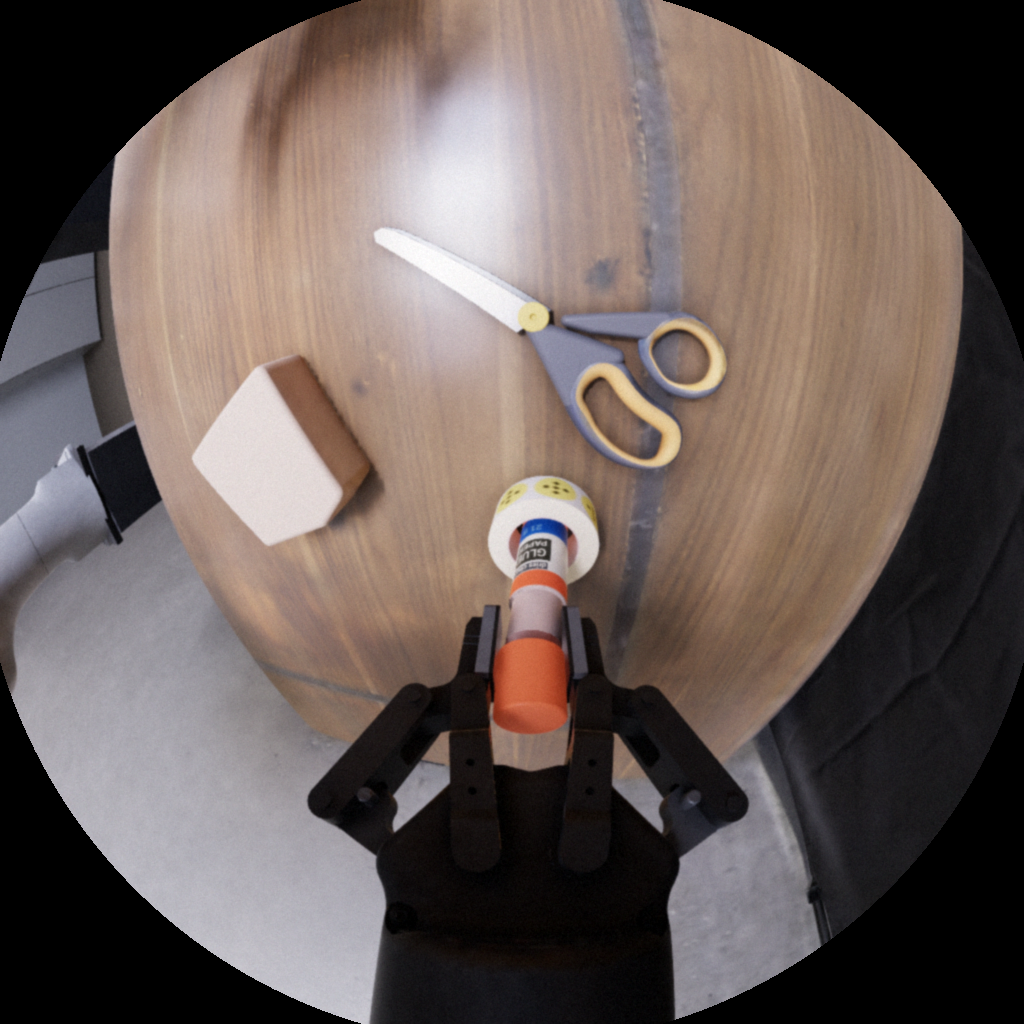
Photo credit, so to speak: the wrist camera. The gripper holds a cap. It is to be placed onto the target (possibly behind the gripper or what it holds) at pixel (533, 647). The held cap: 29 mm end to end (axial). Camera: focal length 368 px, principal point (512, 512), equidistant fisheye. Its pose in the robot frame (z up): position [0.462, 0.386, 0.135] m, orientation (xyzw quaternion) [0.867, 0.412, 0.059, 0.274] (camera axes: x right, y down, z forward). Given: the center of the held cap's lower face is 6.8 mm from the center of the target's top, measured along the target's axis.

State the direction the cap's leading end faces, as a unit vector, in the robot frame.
[-0.06, -0.06, -1.00]
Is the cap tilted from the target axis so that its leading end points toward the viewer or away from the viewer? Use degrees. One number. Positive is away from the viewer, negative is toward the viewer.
0
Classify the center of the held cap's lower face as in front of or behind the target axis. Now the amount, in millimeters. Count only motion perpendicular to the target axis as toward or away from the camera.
In front, 1.6 mm
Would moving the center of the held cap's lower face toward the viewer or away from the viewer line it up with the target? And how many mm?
Away, 1.6 mm
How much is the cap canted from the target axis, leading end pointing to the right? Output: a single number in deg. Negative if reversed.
-5
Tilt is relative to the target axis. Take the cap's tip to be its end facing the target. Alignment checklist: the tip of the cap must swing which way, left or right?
right
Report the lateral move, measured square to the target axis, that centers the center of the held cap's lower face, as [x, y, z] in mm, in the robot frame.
[1.6, -0.7, 0.0]
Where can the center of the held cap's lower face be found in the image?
(530, 658)
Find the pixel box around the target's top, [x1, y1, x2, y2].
[504, 629, 562, 663]
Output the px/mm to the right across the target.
2.4
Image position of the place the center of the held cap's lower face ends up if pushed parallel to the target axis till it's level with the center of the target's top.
(532, 645)
